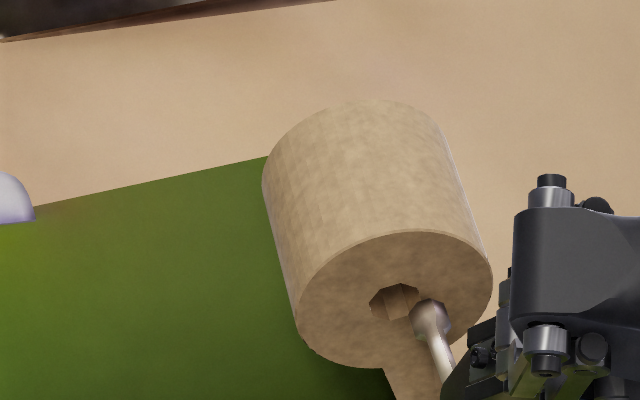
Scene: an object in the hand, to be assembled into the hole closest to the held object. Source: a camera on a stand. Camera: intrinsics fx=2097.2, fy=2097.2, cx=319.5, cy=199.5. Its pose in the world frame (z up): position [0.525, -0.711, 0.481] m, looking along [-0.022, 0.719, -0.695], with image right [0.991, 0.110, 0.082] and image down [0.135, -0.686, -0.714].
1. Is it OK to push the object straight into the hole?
Not yet. Tilt the object's back end 4 degrees further from the camera, pivoting on its leading end. Shift the object 7 mm to the left and 6 mm nearer to the camera. Then guide it straight in.
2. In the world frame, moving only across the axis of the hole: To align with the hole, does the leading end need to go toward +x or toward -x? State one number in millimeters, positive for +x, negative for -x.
-9
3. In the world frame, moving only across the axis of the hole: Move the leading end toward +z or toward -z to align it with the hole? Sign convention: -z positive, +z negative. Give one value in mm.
-4
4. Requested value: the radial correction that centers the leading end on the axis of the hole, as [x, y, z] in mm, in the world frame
[-8.6, -2.7, 3.6]
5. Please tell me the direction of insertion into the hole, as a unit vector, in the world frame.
[-0.30, 0.95, 0.00]
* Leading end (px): (425, 310)
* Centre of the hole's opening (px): (395, 302)
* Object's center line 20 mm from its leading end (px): (444, 361)
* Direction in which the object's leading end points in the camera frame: [-0.21, -0.64, 0.74]
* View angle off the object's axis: 46 degrees
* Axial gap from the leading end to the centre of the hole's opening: 1 mm
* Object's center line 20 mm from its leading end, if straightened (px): (443, 364)
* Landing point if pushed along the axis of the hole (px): (425, 308)
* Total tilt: 4 degrees
